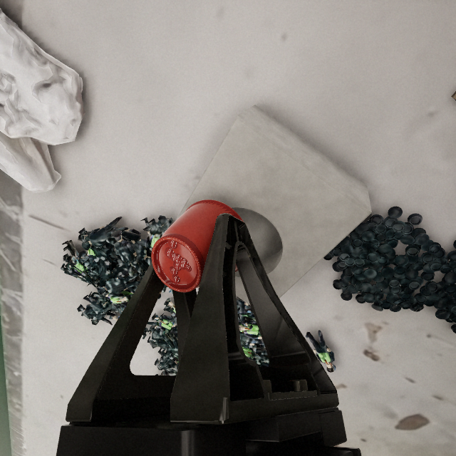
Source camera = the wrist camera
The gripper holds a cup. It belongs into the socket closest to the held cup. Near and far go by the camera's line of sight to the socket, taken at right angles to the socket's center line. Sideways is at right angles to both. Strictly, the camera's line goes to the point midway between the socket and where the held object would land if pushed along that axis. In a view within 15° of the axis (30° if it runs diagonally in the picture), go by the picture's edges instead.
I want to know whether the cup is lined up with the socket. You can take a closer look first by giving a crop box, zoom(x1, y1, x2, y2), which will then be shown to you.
zoom(130, 140, 330, 340)
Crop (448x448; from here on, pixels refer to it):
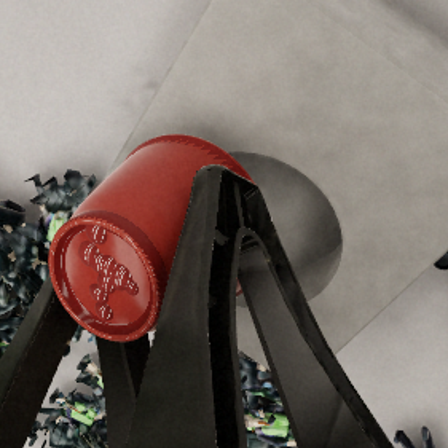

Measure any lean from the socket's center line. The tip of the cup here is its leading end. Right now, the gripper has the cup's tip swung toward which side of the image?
Right

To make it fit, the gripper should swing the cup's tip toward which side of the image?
Left

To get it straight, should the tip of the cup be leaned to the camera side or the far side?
Lean it 2° to the camera side.

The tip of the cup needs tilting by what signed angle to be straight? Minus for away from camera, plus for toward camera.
+2°

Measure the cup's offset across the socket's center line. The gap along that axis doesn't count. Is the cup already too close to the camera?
Yes

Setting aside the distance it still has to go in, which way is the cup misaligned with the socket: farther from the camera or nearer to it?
Nearer

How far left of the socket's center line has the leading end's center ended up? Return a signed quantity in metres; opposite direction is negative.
0.0135

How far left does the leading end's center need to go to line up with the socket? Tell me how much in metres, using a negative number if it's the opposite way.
-0.0135

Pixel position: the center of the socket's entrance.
(250, 235)

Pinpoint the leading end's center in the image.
(189, 220)

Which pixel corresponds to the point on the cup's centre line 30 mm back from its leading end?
(106, 277)

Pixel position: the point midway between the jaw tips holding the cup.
(158, 211)

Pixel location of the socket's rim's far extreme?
(212, 294)

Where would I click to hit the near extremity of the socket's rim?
(294, 167)

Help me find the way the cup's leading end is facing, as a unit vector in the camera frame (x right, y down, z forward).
[0.47, -0.32, 0.82]

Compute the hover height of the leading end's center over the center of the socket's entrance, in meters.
0.0110 m

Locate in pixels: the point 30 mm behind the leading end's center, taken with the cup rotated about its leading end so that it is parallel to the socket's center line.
(132, 301)

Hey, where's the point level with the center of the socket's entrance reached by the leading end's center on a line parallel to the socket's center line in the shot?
(205, 196)

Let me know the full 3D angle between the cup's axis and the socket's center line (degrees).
12 deg
